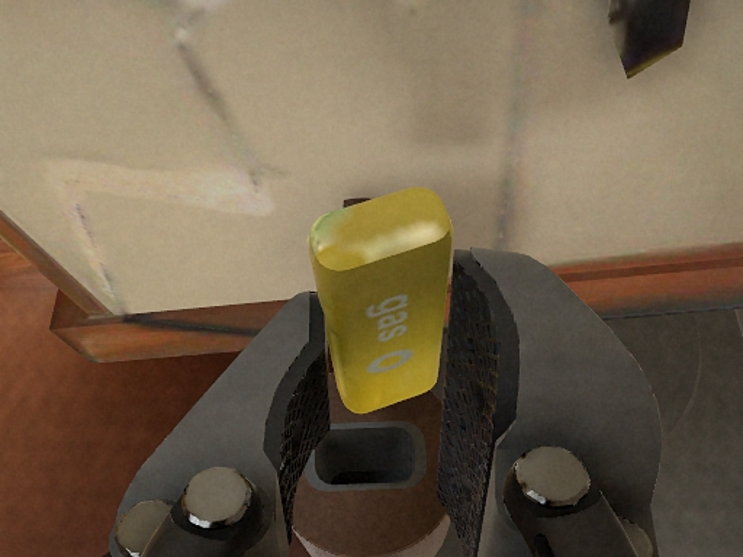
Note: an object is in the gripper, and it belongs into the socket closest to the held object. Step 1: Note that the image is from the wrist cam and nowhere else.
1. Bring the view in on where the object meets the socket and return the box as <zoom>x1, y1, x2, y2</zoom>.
<zoom>170, 120, 580, 530</zoom>
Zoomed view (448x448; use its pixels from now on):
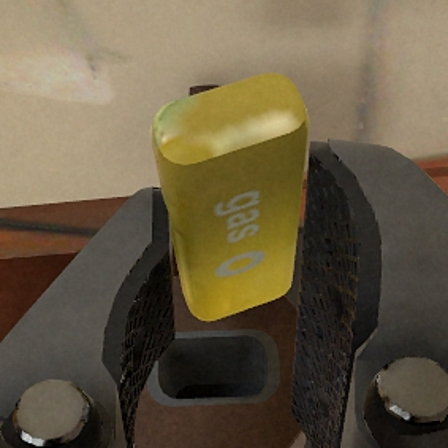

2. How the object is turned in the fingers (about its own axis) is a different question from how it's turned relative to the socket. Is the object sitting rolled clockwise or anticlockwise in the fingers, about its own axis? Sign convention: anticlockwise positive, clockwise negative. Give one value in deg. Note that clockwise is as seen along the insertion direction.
21

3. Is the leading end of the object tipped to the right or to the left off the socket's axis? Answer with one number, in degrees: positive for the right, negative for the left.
0

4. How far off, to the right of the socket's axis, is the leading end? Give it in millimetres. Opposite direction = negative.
6.8

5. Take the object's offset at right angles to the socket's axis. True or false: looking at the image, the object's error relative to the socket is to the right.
True

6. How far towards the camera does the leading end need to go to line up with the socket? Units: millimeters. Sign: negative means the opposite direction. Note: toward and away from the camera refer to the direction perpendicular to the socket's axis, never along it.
11.1

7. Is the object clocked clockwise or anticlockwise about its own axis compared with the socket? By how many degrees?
18° anticlockwise
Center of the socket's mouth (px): (212, 366)
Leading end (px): (237, 288)
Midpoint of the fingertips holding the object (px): (237, 201)
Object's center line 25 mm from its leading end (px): (234, 233)
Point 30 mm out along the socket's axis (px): (204, 317)
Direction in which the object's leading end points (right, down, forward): [0.04, 0.50, 0.87]
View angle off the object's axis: 22°
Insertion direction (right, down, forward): [0.04, 0.50, 0.87]
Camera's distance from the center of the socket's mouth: 16.9 cm
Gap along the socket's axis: 13.6 mm
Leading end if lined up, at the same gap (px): (209, 346)
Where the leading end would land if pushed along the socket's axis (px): (239, 311)
